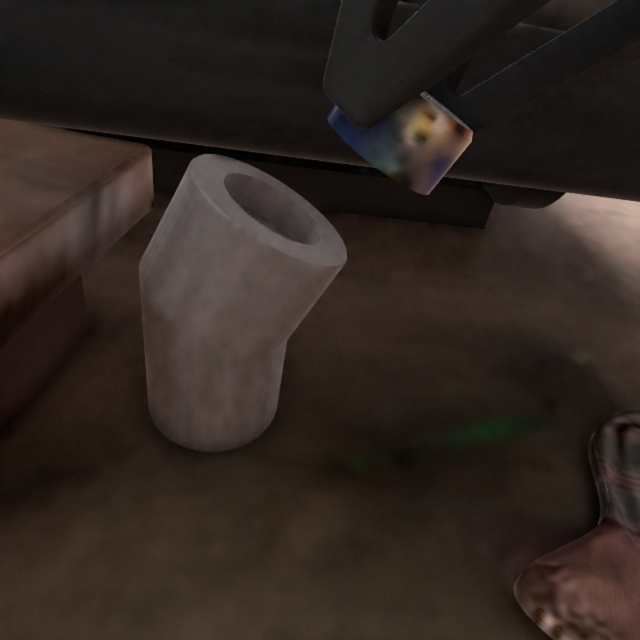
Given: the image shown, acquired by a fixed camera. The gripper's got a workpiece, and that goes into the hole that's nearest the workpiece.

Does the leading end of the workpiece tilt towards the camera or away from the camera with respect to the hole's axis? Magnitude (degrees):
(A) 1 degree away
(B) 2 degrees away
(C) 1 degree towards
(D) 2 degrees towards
B
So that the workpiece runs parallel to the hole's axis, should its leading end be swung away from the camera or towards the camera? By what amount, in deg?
2 degrees towards
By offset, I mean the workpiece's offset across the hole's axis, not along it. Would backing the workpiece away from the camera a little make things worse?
No
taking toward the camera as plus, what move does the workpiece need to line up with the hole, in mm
-10.0 mm
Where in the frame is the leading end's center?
(379, 154)
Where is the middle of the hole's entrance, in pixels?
(274, 208)
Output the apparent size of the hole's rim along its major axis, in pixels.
115
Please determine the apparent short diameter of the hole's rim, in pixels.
38
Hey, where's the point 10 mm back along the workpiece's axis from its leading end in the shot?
(406, 117)
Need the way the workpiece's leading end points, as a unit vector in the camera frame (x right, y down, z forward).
[-0.55, 0.69, 0.48]
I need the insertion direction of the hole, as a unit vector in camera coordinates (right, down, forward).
[-0.55, 0.71, 0.45]
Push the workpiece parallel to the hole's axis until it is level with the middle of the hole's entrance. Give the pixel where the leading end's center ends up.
(312, 249)
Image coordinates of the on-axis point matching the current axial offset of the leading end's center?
(334, 113)
